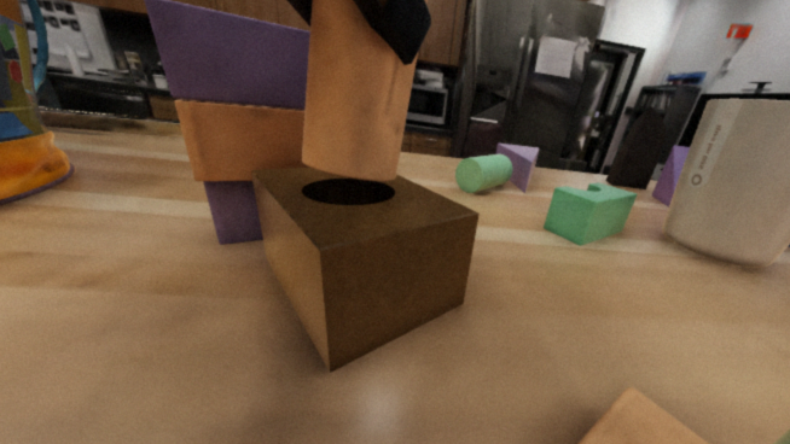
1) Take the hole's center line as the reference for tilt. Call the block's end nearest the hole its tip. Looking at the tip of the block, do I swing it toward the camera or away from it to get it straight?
Away
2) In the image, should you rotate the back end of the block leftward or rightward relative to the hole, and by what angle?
Leftward, 8°
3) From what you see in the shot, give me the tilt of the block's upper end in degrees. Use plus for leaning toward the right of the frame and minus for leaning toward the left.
8°
